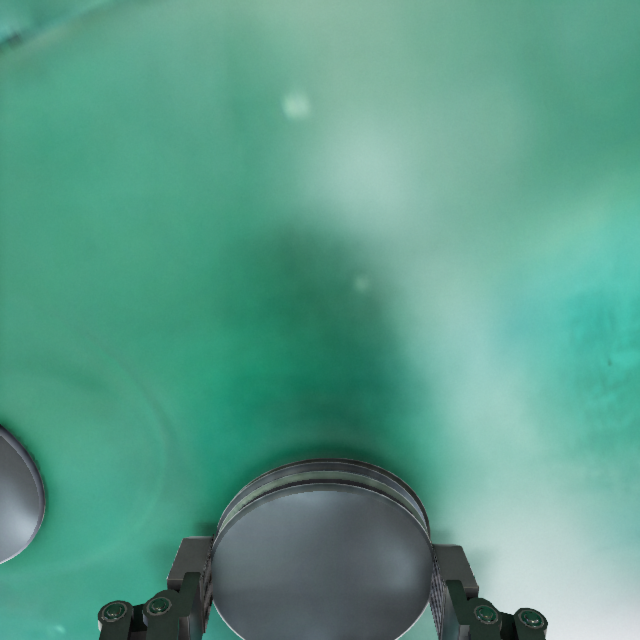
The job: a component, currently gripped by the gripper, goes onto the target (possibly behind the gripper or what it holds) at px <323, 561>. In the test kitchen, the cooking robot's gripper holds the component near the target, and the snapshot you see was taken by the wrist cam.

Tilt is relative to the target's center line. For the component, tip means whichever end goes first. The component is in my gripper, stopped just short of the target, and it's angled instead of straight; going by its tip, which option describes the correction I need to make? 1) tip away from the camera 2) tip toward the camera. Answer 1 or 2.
2

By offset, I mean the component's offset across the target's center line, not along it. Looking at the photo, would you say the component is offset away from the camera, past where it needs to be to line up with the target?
No
